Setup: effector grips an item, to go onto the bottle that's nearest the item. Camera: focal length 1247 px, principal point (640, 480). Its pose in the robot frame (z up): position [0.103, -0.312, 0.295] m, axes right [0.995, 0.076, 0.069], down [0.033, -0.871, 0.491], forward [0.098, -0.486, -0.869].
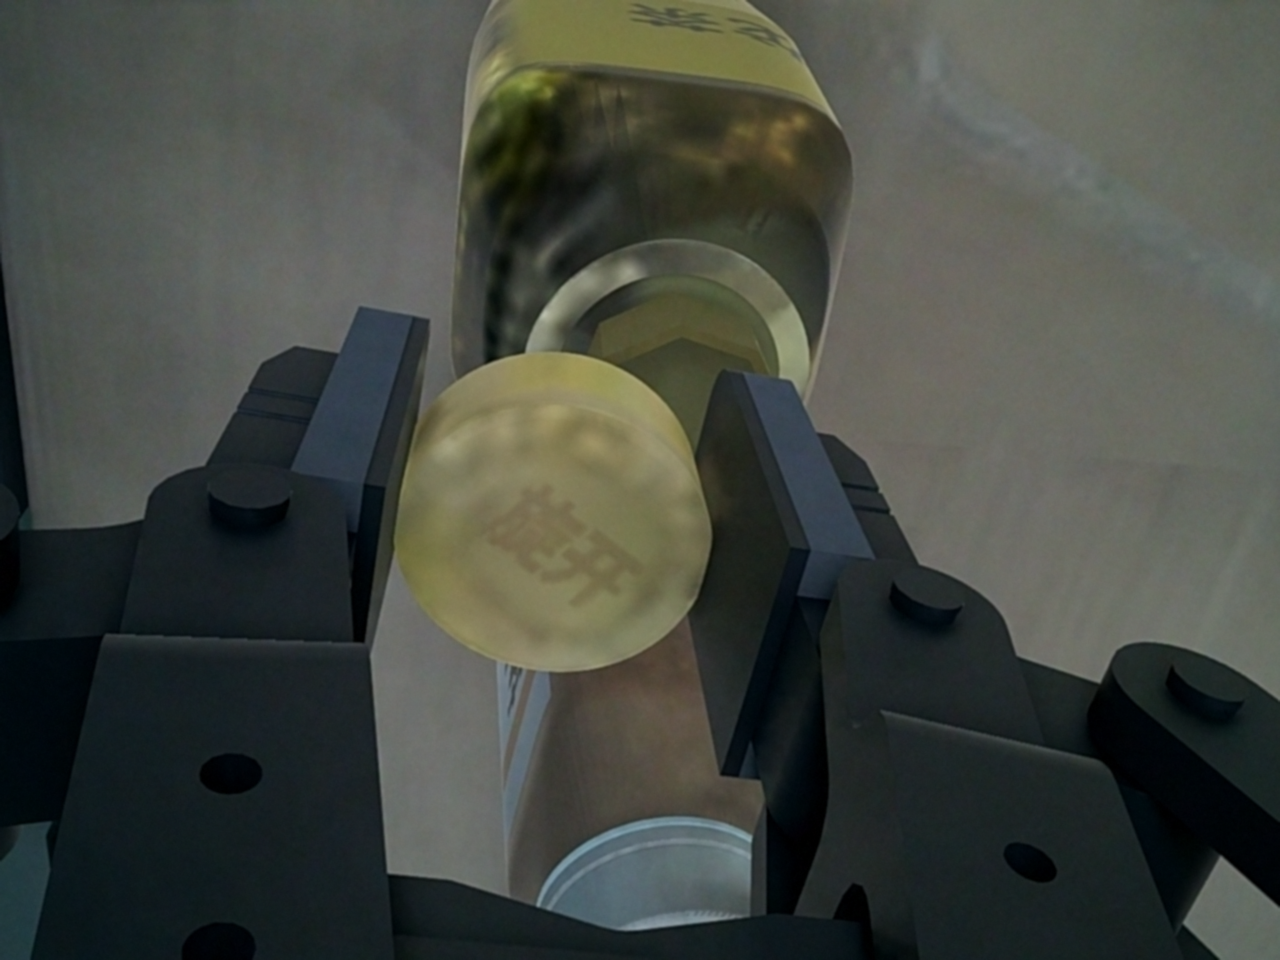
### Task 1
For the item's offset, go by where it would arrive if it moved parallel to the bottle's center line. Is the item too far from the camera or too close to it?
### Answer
Too close to the camera, by 4.2 mm.
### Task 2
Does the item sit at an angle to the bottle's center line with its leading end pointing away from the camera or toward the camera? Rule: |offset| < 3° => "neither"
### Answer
neither
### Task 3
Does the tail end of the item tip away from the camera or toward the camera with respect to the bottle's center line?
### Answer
toward
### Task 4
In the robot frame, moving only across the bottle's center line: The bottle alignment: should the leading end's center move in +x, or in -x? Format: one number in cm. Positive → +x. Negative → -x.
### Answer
1.55
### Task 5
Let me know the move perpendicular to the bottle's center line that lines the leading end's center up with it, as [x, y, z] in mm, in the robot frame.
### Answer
[15.5, -1.6, 0.0]
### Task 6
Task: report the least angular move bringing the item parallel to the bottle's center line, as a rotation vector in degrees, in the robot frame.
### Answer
[2, 1, 0]
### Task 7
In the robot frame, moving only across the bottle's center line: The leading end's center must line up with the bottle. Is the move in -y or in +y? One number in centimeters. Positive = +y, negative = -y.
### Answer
-0.16
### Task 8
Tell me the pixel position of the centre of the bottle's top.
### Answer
(681, 425)
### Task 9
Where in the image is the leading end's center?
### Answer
(549, 481)
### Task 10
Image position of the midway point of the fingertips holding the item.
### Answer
(561, 460)
